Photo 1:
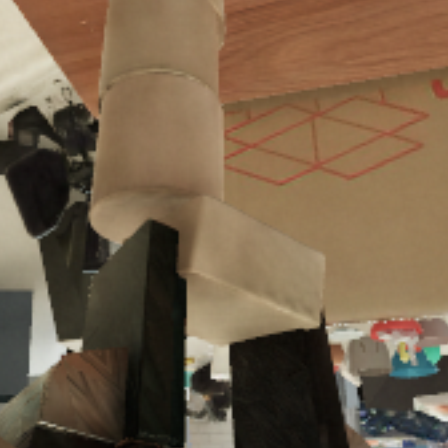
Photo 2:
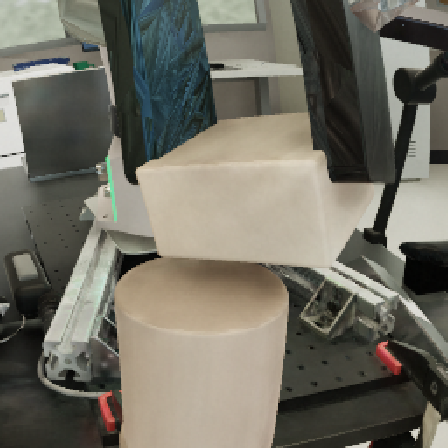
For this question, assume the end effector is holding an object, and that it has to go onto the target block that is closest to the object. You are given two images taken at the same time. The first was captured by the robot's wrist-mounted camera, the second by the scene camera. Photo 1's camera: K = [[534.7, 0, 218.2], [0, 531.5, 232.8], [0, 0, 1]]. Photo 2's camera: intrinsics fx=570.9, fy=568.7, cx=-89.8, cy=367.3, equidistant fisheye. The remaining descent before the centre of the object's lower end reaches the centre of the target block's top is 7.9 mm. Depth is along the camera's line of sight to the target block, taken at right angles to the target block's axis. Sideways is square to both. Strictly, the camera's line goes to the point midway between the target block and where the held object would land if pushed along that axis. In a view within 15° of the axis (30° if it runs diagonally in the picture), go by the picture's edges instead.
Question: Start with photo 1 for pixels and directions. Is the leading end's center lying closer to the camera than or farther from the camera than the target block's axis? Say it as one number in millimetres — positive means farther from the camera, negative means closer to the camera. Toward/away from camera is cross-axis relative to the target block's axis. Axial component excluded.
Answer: -6

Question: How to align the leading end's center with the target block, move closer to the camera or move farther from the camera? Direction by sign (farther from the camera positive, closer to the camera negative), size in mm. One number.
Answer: 6

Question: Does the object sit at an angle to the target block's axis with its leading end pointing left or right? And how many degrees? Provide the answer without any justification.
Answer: right, 10°

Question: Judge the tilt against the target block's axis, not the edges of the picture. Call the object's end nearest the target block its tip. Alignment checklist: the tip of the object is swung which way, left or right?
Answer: right
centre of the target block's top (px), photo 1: [157, 224]
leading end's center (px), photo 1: [220, 245]
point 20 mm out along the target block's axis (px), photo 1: [154, 313]
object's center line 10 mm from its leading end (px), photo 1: [212, 292]
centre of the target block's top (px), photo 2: [201, 286]
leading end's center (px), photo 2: [274, 224]
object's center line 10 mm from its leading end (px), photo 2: [262, 165]
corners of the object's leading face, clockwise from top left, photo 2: [157, 258], [233, 193], [376, 196], [331, 272]
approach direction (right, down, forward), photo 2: [0.24, 0.83, 0.50]
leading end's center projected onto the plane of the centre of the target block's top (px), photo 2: [273, 269]
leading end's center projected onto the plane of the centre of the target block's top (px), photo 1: [219, 211]

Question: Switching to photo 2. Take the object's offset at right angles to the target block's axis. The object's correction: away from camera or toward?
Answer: Toward the camera.

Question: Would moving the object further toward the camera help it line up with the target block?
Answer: Yes
